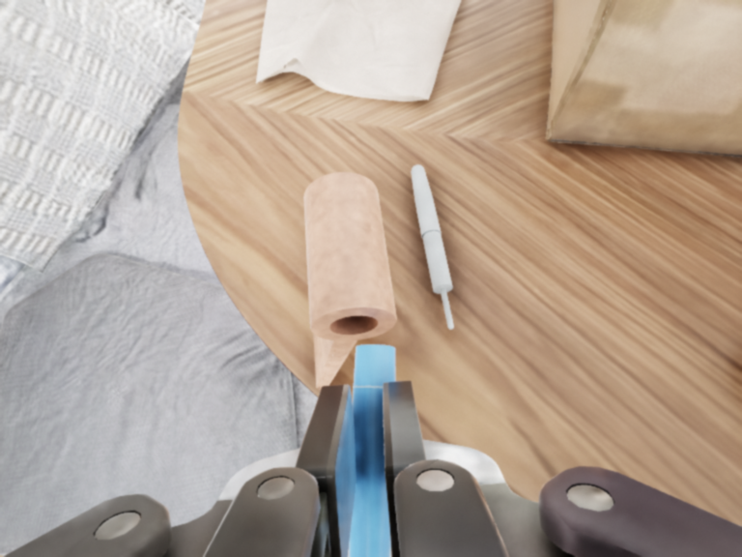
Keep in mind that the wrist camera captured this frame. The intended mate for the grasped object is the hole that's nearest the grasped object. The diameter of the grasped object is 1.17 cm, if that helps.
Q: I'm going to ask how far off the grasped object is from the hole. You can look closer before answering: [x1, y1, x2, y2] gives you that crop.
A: [160, 220, 470, 530]
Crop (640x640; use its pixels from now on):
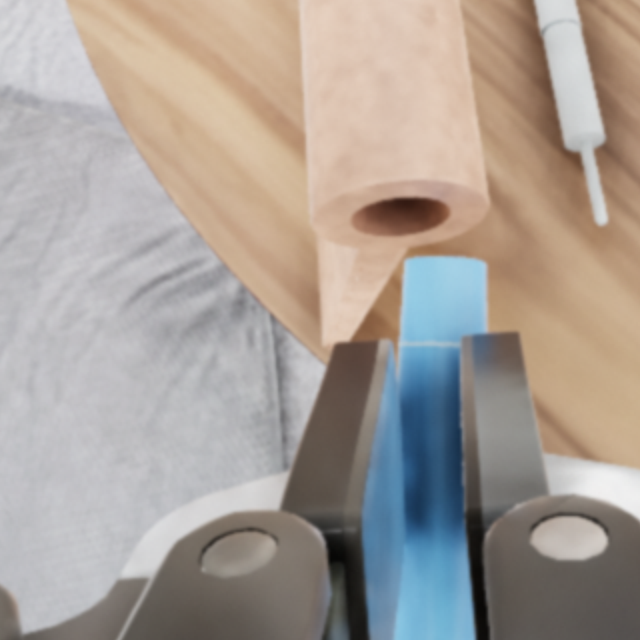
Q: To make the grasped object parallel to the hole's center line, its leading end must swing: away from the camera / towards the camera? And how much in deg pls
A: 12° away
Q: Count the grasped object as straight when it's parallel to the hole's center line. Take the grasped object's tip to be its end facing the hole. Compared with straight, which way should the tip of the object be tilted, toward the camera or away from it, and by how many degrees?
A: Away from the camera, 12°
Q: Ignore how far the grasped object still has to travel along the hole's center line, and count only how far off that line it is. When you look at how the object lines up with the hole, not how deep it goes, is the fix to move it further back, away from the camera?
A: Yes
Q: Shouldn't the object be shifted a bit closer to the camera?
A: No
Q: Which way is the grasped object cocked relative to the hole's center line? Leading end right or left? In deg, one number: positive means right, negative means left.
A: 8
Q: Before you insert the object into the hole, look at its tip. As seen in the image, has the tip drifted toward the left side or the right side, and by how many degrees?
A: The right side, 8 degrees
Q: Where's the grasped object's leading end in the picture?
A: [445, 261]
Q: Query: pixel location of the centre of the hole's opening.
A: [400, 217]
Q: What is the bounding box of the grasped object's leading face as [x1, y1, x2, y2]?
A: [404, 255, 486, 266]
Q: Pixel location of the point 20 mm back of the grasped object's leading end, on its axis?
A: [440, 429]
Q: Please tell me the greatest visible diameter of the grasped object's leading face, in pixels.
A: 82
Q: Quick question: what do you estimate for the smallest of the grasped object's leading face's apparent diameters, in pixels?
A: 10
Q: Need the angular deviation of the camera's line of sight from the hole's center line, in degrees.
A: 68
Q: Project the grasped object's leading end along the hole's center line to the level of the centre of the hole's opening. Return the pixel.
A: [438, 204]
